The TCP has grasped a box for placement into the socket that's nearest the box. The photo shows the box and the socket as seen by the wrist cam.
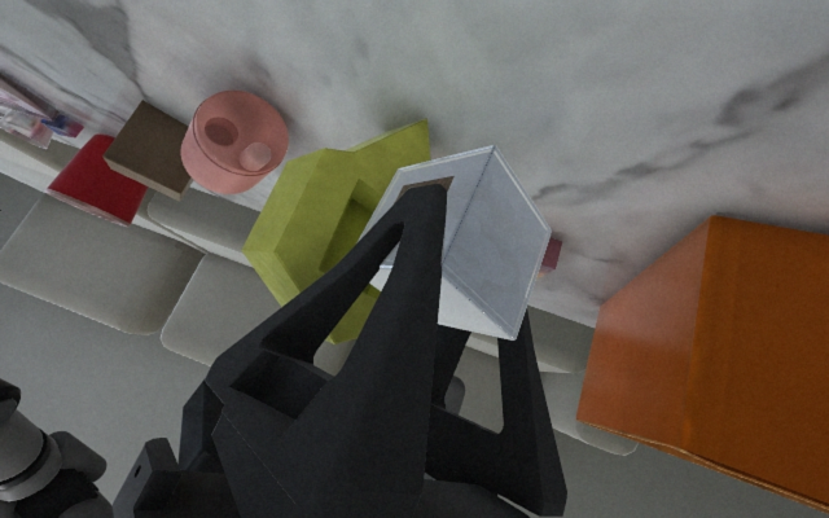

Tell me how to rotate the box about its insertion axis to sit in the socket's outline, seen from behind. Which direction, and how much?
Counterclockwise, 7 degrees

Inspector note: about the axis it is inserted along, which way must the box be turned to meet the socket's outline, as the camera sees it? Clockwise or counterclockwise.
counterclockwise

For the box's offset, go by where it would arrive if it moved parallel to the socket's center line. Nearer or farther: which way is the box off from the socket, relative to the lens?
Nearer
